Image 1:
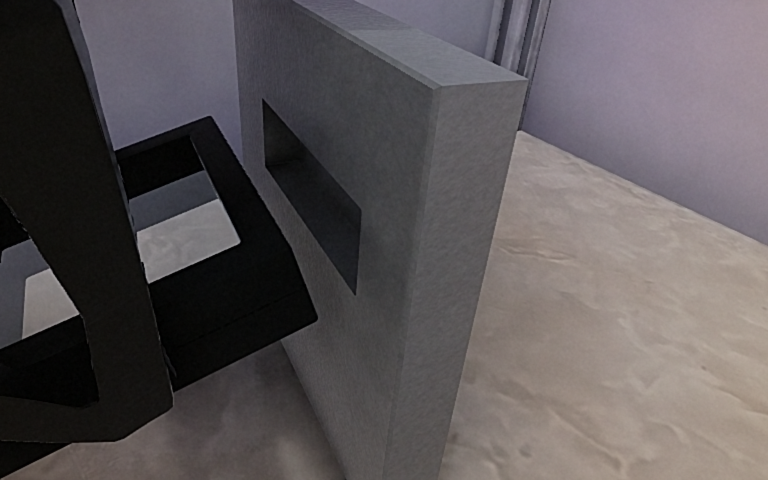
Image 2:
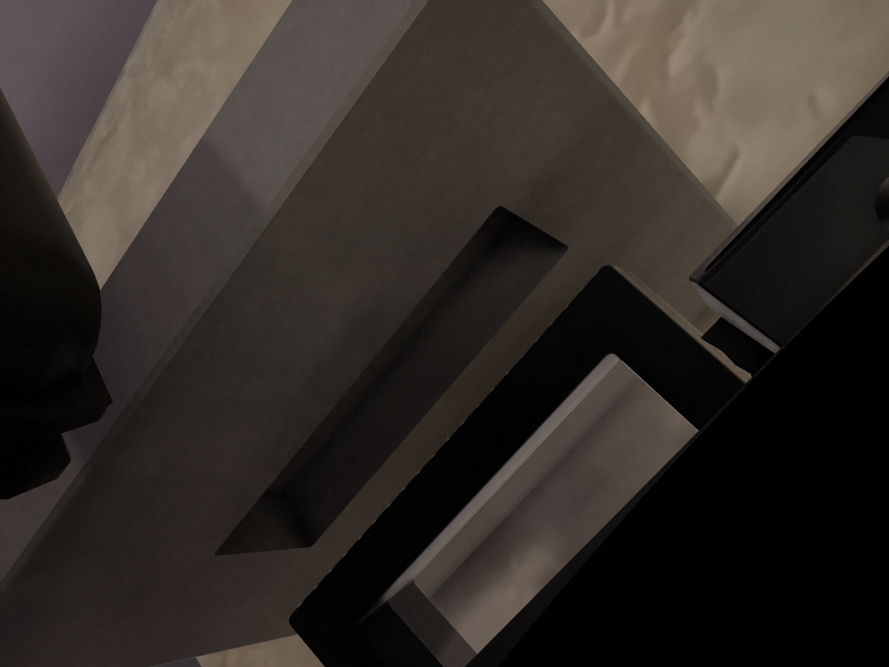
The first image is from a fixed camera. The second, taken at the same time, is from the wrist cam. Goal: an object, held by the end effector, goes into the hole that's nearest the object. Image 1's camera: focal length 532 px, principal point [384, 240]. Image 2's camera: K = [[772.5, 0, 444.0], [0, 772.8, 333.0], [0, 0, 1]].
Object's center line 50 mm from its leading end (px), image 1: [48, 291]
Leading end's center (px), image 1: [258, 202]
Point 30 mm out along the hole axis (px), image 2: [504, 555]
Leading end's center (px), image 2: [458, 444]
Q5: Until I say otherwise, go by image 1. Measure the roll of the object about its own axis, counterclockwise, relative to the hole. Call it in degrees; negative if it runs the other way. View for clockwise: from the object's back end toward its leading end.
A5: -1
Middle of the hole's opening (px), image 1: [302, 183]
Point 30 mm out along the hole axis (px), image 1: [181, 200]
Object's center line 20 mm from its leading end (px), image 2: [556, 544]
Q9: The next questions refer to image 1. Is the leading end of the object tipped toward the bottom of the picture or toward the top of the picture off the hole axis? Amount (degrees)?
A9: Up, 14 degrees
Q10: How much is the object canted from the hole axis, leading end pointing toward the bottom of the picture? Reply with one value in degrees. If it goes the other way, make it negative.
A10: -14
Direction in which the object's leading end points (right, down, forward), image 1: [0.88, -0.41, 0.24]
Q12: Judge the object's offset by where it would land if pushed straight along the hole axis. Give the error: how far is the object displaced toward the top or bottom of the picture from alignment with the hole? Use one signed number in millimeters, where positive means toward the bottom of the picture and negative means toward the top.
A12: +3.3 mm
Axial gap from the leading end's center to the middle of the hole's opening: 12.9 mm
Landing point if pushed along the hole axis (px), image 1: [307, 195]
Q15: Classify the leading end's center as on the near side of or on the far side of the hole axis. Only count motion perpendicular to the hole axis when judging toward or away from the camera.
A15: Near side
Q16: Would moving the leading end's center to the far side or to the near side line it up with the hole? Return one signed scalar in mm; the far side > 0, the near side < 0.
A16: 2.9
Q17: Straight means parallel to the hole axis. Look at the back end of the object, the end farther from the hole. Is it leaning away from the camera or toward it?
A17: Away
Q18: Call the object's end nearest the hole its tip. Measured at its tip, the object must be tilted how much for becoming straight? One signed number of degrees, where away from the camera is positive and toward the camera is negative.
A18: +8°
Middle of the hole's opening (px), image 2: [390, 402]
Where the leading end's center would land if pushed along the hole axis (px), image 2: [411, 384]
